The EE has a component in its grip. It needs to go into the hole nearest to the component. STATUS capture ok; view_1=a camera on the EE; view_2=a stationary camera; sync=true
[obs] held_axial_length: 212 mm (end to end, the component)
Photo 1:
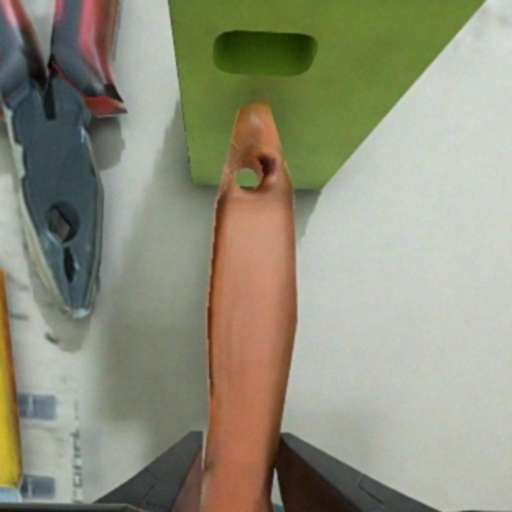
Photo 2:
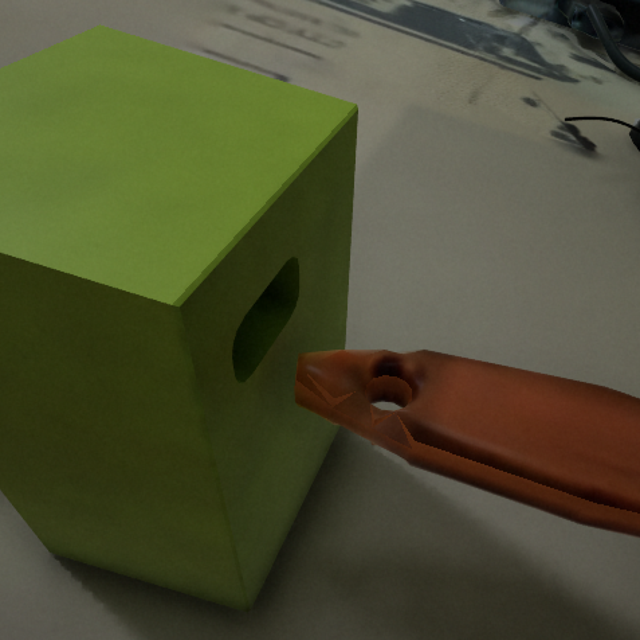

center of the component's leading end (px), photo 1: (259, 104)
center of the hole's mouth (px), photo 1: (263, 55)
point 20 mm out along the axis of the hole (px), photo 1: (257, 155)
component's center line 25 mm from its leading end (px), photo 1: (253, 209)
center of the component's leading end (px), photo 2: (294, 367)
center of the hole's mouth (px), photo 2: (269, 318)
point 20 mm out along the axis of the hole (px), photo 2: (389, 354)
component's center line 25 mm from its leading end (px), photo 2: (431, 408)
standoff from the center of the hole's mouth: 0.0034 m
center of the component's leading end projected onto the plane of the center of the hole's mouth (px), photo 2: (275, 362)
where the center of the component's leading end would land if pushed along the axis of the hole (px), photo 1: (260, 88)
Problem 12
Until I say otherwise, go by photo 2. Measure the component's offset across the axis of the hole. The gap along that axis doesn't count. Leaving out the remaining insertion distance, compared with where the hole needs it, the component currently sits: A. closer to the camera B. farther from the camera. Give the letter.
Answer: B
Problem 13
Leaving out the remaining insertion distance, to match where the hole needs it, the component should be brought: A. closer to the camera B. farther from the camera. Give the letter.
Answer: A
